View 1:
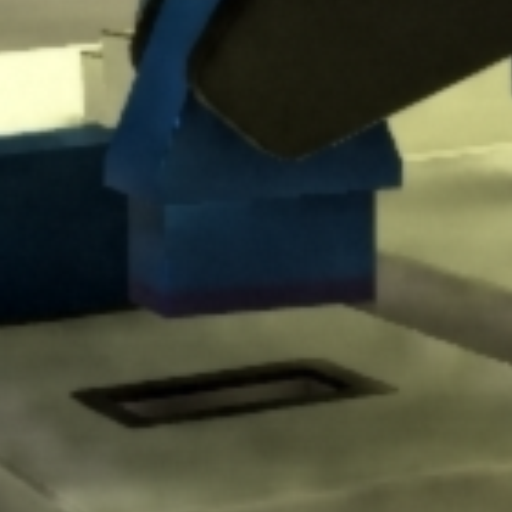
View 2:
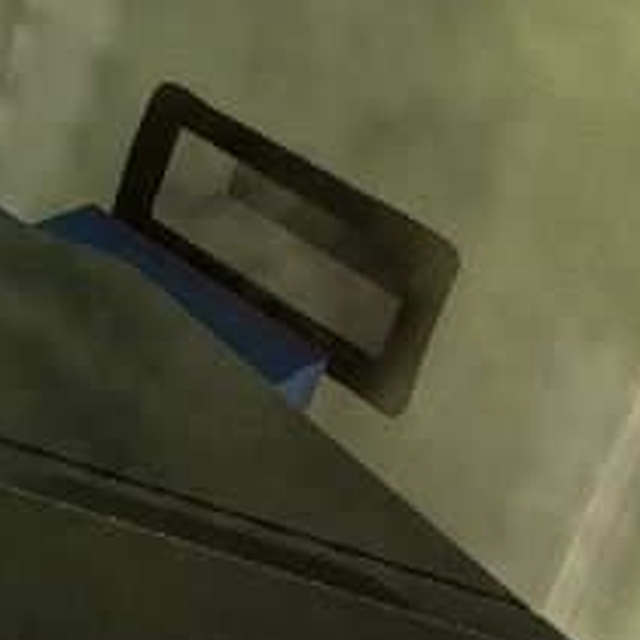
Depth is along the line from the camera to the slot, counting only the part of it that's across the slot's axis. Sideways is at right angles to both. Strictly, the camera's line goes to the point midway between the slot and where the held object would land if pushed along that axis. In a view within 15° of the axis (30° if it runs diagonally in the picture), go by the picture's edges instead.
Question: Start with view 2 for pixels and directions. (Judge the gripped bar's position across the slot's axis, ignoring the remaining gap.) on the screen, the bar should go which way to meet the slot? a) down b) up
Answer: b

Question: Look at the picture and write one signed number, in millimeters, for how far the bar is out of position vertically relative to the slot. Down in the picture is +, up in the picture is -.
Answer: +2.9 mm

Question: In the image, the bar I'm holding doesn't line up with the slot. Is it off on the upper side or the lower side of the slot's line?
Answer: lower

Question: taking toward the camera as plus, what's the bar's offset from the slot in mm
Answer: -2.3 mm

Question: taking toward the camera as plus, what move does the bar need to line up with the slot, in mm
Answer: +2.3 mm

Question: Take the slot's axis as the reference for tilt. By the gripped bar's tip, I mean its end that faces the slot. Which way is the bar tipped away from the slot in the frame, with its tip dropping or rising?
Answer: rising

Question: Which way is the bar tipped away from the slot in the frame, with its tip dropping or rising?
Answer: rising
